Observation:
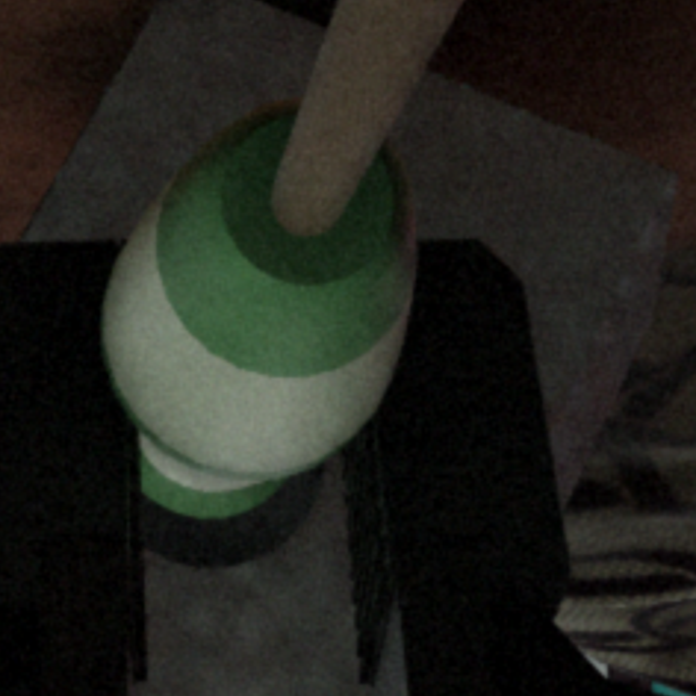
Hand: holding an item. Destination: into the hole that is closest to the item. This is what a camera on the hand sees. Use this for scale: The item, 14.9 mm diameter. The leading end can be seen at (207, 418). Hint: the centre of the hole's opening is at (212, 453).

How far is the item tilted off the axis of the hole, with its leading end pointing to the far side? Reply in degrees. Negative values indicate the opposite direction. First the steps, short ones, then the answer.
If it were straight, the item would be seen about 18° from end-on
It's seen about 4° from end-on
Its back end leans 18 - 4 = 14° to the near side, so its leading end points to the far side
Answer: 14
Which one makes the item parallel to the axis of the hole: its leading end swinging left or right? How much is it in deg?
Right, 3 degrees
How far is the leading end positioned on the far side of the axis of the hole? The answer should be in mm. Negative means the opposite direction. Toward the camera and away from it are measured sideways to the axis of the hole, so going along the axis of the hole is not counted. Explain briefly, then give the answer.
Leading end at (207, 418), hole at (212, 453)
Gap along the axis ≈ 15.9 mm
Pushed straight in, it lands at (229, 474)
Its miss has a component of 25.1 px to the near side
Scale that way ≈ 11.8 px/mm
Offset = 25.1 / 11.8 = 2.1 mm
Answer: -2.1
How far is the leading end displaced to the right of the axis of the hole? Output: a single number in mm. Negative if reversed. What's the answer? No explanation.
0.7
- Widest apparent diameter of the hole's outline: 228 px
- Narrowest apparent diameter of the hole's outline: 222 px
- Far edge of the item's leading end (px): (172, 329)
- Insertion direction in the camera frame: [0.17, 0.47, 0.87]
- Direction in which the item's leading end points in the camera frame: [0.03, 0.27, 0.96]
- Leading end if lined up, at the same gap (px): (188, 397)
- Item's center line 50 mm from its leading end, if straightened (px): (107, 168)
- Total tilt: 15 degrees
